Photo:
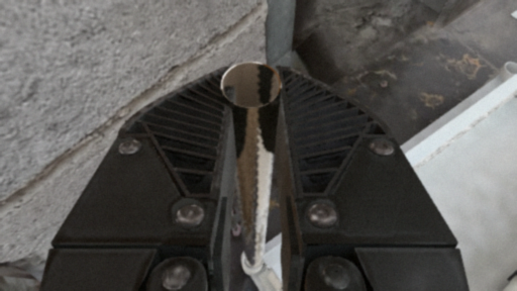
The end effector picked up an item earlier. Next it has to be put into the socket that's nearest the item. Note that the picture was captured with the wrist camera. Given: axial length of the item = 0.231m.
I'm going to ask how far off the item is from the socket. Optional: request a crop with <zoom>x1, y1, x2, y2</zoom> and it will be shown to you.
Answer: <zoom>210, 181, 320, 291</zoom>
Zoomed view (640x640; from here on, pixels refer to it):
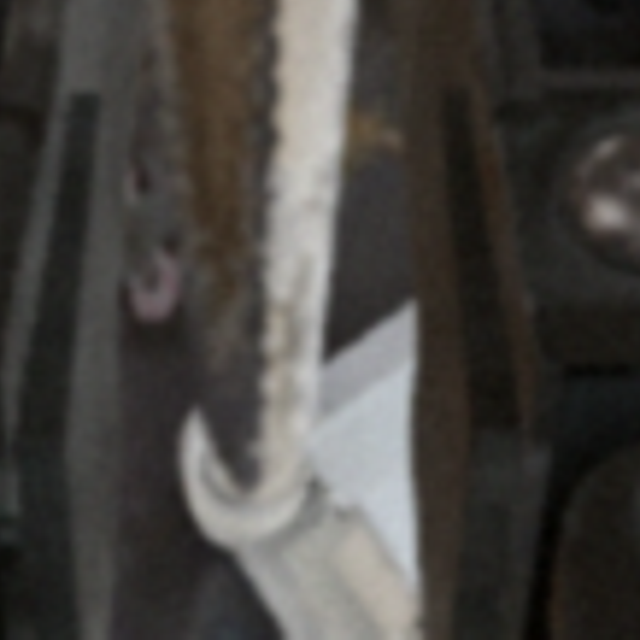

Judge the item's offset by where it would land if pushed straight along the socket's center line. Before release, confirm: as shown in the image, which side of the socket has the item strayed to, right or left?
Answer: Right

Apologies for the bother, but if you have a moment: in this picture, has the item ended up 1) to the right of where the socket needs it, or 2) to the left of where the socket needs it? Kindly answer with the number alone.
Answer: 1

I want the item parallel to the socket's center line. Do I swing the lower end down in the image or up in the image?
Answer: Up

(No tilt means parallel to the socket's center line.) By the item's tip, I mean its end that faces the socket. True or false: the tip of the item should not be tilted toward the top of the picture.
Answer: False

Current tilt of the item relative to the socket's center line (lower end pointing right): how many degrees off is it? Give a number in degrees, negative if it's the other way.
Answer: 0
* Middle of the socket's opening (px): (246, 450)
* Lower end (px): (258, 450)
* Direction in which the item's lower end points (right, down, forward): [-0.01, 0.49, 0.87]
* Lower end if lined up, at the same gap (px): (246, 448)
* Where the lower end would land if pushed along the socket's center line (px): (257, 452)
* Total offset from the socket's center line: 1.7 mm
